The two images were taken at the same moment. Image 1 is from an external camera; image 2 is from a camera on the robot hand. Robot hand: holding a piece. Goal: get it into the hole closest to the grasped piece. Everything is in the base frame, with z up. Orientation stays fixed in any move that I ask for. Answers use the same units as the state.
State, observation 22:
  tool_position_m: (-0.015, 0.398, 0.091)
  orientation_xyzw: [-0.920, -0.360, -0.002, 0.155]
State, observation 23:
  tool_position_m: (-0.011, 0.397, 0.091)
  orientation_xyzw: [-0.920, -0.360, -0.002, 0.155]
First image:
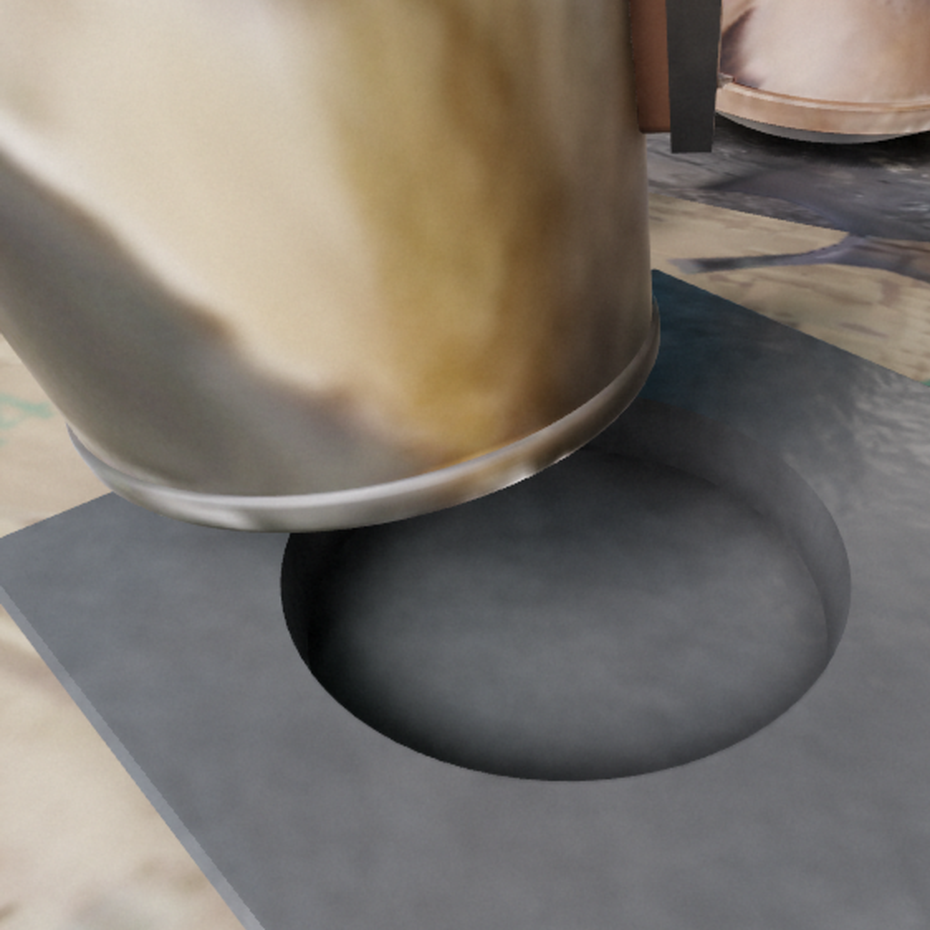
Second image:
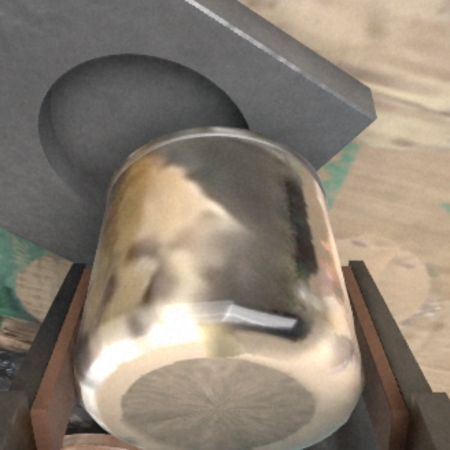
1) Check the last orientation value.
[-0.920, -0.360, -0.002, 0.155]
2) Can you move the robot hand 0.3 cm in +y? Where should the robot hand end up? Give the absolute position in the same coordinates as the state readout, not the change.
(-0.011, 0.400, 0.091)
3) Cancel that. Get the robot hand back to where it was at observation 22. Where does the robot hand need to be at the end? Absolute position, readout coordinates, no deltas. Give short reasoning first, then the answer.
Now at (-0.011, 0.397, 0.091)
Move by (-0.004, 0.001, 0.000)
x: -0.011 - 0.004 = -0.015
y: 0.397 + 0.001 = 0.398
z: 0.091 + 0.000 = 0.091
Final answer: (-0.015, 0.398, 0.091)
